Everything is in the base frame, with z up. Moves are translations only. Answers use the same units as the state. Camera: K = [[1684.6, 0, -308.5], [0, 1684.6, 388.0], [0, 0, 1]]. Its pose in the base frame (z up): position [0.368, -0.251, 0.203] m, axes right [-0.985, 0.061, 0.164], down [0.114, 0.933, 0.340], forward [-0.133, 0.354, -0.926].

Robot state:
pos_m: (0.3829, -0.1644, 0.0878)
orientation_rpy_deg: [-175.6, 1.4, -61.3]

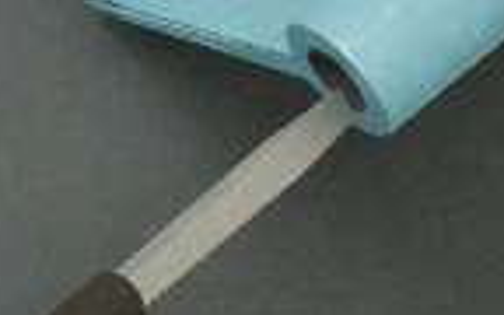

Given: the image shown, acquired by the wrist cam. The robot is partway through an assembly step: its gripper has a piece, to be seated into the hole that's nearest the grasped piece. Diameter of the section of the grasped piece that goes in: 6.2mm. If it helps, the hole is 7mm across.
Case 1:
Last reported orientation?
[-175.6, 1.4, -61.3]
